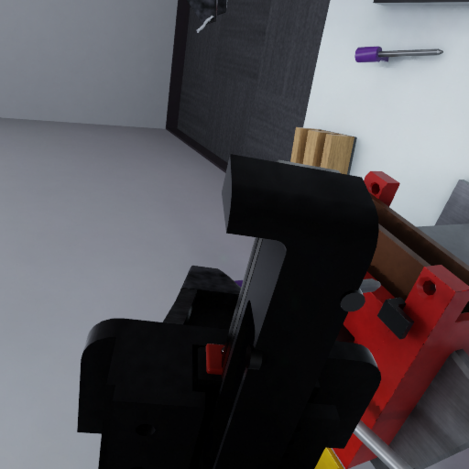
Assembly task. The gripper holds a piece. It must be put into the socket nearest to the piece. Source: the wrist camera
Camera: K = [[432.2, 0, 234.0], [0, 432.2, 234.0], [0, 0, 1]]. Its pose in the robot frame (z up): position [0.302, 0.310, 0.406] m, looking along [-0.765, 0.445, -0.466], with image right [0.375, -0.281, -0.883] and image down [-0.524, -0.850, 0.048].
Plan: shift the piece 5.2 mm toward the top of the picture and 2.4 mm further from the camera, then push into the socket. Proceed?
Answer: No. That move goes the wrong way. Shift the piece 5.2 mm toward the bottom of the picture and 2.4 mm further from the camera. Then push it straight in.
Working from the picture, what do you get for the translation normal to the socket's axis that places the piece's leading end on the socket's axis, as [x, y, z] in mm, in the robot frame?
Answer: [-4.0, -4.2, 0.0]
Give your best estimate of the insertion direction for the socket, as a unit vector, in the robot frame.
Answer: [0.00, 0.00, -1.00]
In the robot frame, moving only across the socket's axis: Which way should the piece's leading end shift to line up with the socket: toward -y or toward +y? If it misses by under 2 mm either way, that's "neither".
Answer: -y
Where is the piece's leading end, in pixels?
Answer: (379, 284)
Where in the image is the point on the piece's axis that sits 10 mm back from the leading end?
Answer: (363, 286)
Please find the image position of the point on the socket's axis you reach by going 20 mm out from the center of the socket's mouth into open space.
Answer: (398, 292)
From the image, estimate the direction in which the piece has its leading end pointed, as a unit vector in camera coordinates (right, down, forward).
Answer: [0.89, -0.04, 0.45]
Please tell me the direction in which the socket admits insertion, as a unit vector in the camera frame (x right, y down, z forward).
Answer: [0.88, -0.05, 0.47]
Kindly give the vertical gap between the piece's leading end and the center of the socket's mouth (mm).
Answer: 33.8 mm
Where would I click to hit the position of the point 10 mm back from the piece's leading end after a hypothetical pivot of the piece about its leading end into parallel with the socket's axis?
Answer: (363, 286)
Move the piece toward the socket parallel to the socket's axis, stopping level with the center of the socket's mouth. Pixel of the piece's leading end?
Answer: (428, 277)
